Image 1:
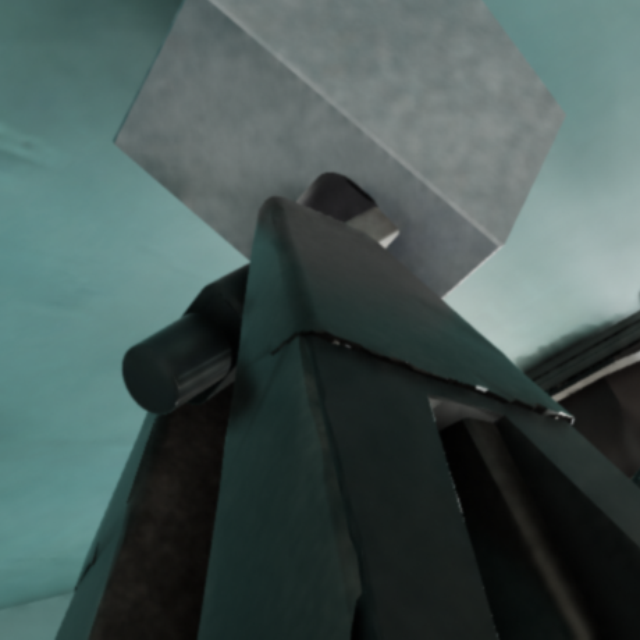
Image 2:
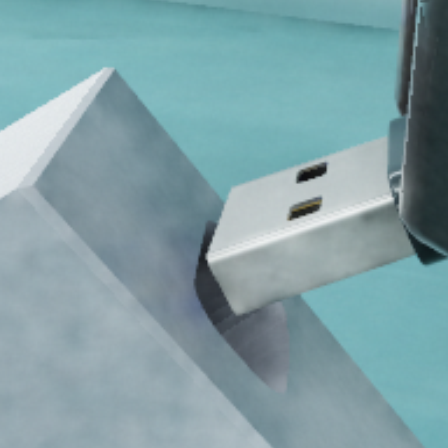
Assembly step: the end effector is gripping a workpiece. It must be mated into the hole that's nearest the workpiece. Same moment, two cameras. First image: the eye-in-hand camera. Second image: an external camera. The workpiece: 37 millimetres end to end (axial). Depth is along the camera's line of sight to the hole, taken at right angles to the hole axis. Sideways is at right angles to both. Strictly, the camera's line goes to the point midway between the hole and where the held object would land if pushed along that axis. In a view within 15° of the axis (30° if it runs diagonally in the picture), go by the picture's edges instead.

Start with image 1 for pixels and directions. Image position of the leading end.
[359, 249]
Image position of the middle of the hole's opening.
[325, 228]
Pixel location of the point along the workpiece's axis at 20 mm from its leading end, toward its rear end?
[265, 308]
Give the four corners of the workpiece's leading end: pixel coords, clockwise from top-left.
[374, 204], [400, 231], [345, 291], [322, 265]
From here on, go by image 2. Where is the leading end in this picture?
[234, 247]
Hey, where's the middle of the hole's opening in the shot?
[245, 303]
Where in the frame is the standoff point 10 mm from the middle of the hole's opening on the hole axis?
[365, 228]
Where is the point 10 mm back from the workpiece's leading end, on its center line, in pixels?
[379, 199]
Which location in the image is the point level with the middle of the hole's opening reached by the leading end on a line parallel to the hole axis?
[197, 270]
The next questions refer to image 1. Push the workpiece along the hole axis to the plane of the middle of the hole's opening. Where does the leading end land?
[368, 237]
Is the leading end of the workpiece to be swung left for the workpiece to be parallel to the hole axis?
yes
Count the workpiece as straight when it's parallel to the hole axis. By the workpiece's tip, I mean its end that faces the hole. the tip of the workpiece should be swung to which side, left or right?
left
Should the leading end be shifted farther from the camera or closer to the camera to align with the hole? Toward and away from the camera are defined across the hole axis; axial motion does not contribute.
farther
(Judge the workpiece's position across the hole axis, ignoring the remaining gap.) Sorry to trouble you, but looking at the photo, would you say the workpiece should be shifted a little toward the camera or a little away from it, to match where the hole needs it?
away
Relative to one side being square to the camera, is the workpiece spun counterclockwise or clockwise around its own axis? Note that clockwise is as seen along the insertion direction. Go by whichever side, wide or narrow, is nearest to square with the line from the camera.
counterclockwise
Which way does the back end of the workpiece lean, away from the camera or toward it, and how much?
Toward the camera, 7 degrees.
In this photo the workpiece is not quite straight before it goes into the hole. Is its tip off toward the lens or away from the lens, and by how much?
Away from the lens, 7°
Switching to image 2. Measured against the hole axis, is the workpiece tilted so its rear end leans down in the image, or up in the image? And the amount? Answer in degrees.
14° down
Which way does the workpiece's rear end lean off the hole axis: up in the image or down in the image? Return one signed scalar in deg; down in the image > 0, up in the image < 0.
14
